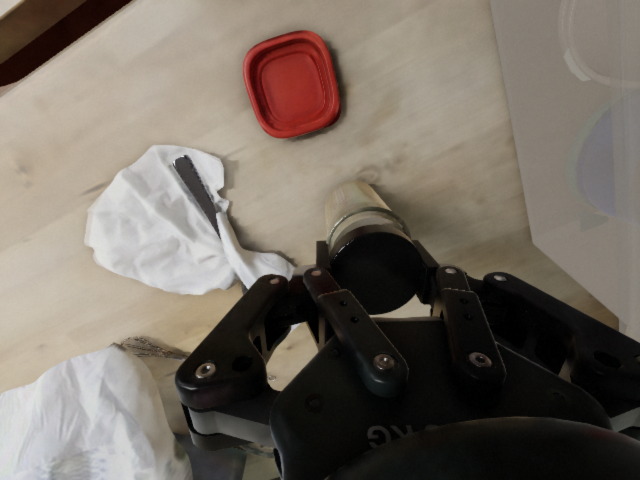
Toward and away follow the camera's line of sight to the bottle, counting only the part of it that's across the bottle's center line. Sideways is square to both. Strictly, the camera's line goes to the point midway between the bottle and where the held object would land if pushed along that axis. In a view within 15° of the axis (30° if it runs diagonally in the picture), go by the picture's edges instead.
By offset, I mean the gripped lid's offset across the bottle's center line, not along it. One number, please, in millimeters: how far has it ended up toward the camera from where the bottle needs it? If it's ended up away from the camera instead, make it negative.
-4.5 mm
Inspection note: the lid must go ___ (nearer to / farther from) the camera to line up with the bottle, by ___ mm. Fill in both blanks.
Nearer to, 4.5 mm
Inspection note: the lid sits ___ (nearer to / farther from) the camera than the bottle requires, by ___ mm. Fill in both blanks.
Farther from, 4.5 mm
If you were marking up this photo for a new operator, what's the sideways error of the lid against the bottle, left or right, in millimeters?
Left, 1.8 mm
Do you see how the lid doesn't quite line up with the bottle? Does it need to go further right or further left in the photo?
It needs to go further right.
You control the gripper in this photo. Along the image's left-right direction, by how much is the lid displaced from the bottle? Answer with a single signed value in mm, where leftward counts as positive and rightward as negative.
+1.8 mm
